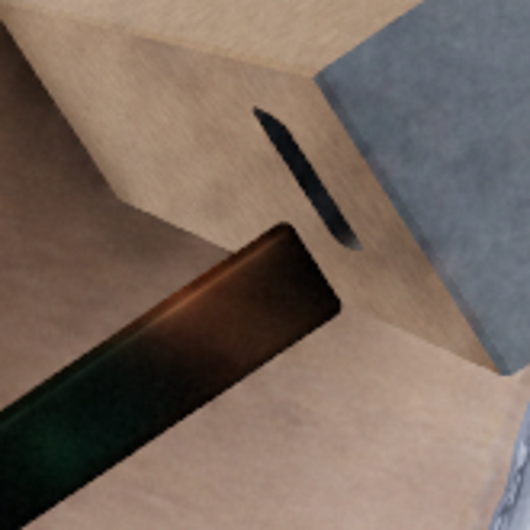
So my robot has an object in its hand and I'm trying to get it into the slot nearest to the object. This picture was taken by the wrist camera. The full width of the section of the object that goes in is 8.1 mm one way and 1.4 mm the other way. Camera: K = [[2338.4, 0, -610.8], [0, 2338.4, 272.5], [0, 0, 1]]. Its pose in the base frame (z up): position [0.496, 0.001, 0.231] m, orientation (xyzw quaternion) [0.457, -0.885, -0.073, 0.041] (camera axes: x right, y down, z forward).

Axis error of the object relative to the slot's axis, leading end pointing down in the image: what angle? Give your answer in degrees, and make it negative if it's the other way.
-1
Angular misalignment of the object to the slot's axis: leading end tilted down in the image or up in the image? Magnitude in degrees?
Up, 1°
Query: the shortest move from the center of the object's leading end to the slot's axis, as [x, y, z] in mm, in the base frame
[3.9, 0.0, -4.5]
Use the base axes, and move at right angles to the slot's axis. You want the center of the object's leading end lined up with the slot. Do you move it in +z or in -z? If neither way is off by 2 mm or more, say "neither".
-z
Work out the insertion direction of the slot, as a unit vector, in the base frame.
[0.00, -1.00, 0.00]
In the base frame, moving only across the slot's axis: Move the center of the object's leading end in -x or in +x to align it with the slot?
+x
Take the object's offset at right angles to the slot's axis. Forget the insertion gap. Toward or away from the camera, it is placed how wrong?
Too much toward the camera
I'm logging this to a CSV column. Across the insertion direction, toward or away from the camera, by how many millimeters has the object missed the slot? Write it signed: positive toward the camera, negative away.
3
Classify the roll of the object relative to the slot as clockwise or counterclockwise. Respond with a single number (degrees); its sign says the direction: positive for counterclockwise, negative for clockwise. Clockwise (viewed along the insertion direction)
-1
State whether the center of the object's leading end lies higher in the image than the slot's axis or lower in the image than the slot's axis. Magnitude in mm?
Lower, 5 mm
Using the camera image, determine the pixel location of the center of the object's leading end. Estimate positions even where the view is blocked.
[318, 263]
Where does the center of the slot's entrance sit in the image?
[308, 180]
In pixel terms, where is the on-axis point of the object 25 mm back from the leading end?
[20, 468]
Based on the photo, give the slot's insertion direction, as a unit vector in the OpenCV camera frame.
[0.82, -0.57, -0.09]
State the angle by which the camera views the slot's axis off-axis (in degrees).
76°
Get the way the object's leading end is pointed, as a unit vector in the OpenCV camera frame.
[0.80, -0.58, -0.11]
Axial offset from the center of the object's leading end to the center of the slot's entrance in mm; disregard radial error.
4 mm
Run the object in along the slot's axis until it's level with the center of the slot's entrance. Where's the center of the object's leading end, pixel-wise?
[362, 233]
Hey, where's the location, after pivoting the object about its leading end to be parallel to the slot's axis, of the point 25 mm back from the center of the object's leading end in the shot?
[18, 464]
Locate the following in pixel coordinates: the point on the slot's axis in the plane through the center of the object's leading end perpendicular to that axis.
[265, 209]
